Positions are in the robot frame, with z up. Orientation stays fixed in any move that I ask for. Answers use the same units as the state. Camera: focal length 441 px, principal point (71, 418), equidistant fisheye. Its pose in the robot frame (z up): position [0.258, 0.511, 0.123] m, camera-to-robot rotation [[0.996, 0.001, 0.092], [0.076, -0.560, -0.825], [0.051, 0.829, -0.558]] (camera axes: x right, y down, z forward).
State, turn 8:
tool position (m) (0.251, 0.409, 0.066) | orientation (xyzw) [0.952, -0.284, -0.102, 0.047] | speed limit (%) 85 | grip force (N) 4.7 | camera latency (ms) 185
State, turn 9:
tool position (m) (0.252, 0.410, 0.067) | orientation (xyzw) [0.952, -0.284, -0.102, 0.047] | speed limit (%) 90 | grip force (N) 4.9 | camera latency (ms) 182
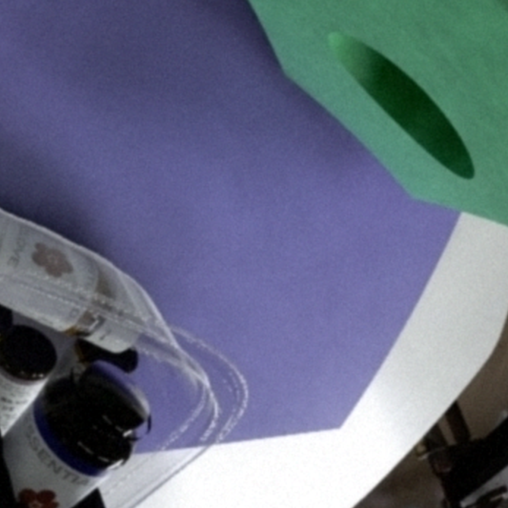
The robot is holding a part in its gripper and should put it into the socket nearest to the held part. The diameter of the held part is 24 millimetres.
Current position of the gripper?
(0.252, 0.410, 0.067)
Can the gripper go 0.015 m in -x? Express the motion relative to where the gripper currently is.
(-0.015, 0.000, 0.000)
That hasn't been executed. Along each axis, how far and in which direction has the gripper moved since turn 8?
(0.001, 0.001, 0.001)
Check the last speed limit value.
90%
